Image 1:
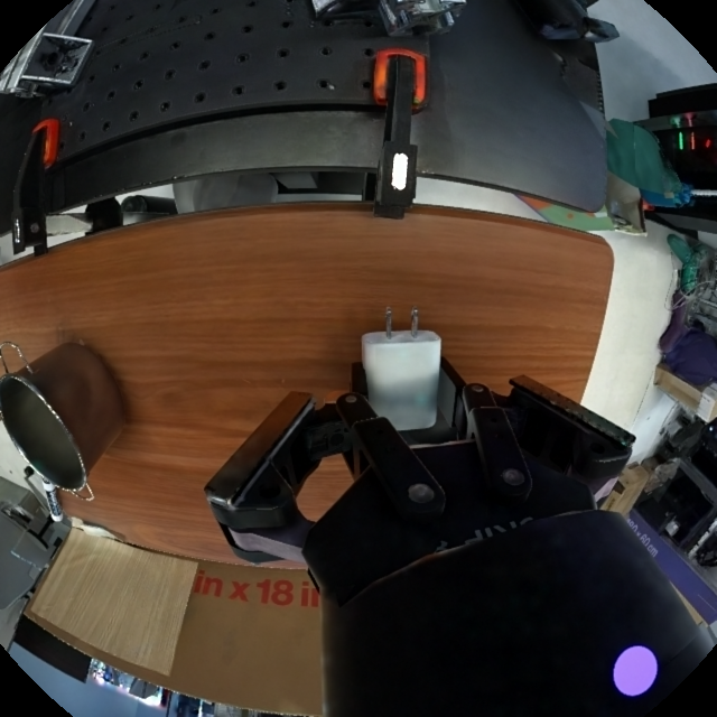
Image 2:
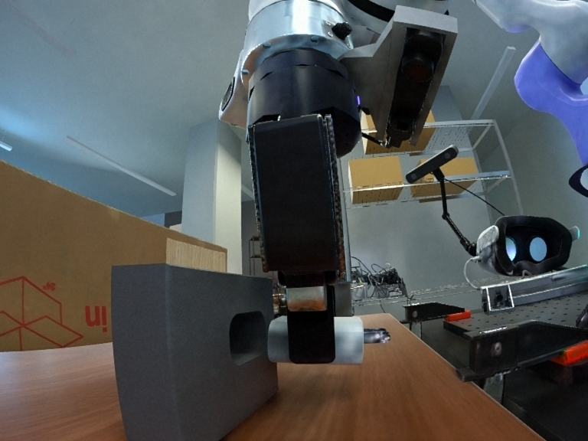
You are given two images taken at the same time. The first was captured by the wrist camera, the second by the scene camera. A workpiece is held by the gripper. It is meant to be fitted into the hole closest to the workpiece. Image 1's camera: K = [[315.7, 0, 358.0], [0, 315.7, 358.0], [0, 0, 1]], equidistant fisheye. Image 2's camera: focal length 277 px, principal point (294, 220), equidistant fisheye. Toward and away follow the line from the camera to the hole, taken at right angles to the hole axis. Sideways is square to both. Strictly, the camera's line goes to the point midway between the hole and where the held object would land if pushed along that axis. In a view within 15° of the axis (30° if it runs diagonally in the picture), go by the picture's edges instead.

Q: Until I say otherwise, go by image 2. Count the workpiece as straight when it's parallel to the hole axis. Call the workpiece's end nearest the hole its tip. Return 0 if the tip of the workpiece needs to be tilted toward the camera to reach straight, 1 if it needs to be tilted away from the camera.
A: 1
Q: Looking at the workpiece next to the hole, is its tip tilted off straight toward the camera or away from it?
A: Its tip is tilted off toward the camera.
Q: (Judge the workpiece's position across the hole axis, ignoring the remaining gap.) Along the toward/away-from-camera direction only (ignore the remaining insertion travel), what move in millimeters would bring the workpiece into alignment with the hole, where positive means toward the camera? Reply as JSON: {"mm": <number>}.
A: {"mm": 24.7}
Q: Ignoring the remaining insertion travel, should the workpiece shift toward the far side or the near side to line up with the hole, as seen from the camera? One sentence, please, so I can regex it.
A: It should shift toward the near side.
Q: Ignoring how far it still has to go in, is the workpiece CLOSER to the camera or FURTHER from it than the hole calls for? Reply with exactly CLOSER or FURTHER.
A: FURTHER
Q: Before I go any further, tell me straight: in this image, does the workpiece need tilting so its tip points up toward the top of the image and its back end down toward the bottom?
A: No
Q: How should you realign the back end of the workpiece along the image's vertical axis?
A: Tilt it up
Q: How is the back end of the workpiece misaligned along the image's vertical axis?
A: Tilted down
